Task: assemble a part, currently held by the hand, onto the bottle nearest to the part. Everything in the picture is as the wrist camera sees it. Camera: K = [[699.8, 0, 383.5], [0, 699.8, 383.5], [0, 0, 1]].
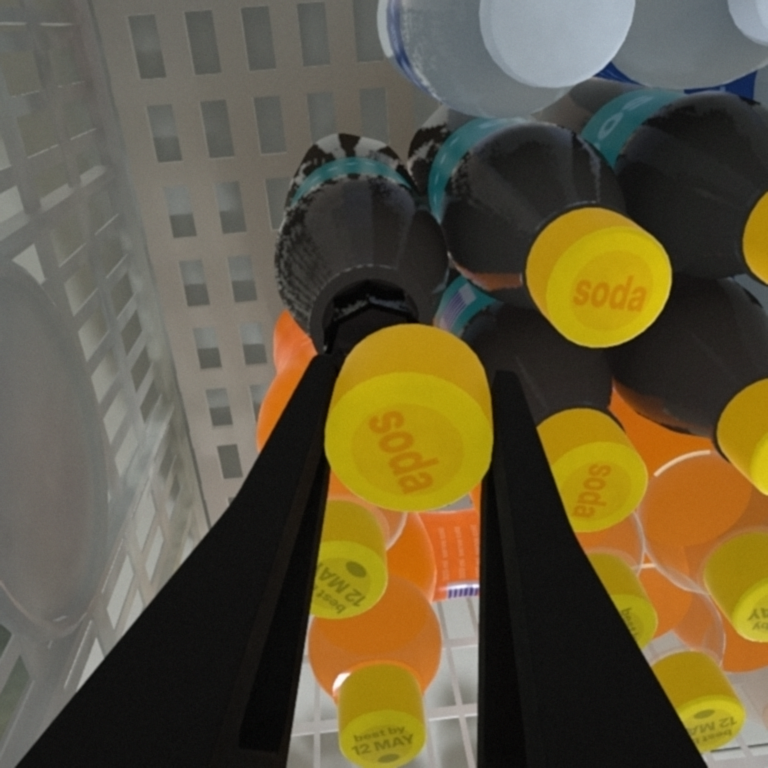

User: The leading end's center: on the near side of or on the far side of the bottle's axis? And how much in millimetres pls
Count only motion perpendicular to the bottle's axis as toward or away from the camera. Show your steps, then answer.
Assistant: Leading end at [412, 392], bottle at [375, 351]
Gap along the axis ≈ 28.3 mm
Pushed straight on, it lands at [398, 333]
Its miss has a component of 13.4 px to the near side
Scale that way ≈ 4.12 px/mm
Offset = 13.4 / 4.12 = 3.3 mm
Answer: Near side, 3.3 mm

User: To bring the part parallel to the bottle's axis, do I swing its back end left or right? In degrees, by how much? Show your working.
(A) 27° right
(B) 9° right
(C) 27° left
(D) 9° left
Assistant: Leading end at [412, 392]
10 mm back along its center line: [410, 421]
If it were straight, that would be at [419, 418]
The difference has a component of 9.3 px left
At about 5.8 px/mm, that's 9.3 / 5.8 = 1.6 mm
Its back end leans asin(1.6 / 10) = 9° that way, so its leading end points right
Answer: B

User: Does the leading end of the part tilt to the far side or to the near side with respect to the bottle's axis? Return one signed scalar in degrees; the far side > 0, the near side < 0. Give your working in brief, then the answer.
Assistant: Leading end at [412, 392]
10 mm back along its center line: [410, 421]
If it were straight, that would be at [419, 418]
The difference has a component of 0.9 px to the far side
At about 5.0 px/mm, that's 0.9 / 5.0 = 0.2 mm
Its back end leans asin(0.2 / 10) = 1° that way, so its leading end points to the near side
Answer: -1
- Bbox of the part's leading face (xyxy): [337, 323, 487, 453]
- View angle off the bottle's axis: 24°
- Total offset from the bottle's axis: 6.6 mm
